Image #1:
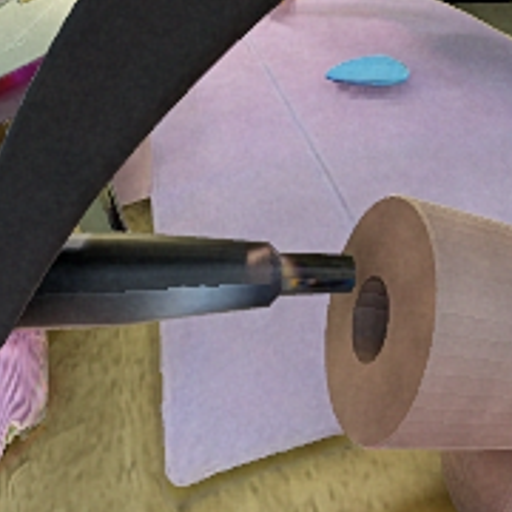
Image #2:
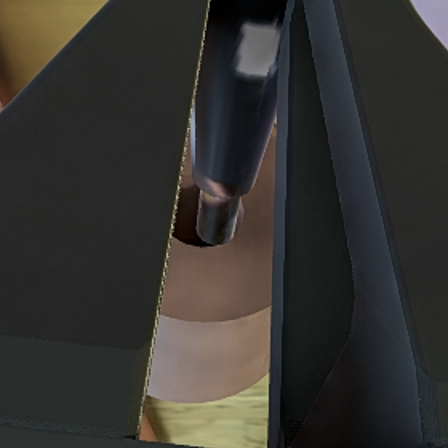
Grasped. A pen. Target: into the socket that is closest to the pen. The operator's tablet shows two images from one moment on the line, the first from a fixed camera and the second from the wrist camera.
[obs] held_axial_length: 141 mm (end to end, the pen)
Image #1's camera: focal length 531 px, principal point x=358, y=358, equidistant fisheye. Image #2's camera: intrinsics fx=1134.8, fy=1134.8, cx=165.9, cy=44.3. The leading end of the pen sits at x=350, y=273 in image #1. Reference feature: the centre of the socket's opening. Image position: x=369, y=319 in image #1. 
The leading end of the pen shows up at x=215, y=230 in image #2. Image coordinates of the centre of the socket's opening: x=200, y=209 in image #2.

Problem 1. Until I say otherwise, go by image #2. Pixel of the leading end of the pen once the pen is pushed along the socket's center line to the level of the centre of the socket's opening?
x=212, y=247
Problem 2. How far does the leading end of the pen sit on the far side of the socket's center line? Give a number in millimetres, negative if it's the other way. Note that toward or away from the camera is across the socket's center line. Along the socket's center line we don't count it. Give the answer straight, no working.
-6.1
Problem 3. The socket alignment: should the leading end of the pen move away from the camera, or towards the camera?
Away
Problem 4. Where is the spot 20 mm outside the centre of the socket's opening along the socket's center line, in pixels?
x=211, y=134
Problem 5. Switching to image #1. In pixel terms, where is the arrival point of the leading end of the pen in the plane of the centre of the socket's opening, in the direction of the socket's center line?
x=382, y=279
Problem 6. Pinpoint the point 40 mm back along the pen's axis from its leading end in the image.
x=60, y=277
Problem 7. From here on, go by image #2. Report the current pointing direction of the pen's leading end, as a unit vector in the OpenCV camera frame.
[-0.07, 0.76, 0.65]
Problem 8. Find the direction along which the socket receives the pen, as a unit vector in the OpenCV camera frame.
[-0.06, 0.63, 0.77]
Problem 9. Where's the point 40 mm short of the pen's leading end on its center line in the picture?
x=247, y=17
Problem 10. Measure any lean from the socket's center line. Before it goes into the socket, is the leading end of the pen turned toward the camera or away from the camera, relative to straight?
toward
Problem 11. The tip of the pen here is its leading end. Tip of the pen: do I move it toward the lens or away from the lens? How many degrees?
Away from the lens, 10°
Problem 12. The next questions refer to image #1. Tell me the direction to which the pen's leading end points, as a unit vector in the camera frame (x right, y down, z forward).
[0.96, -0.03, 0.27]
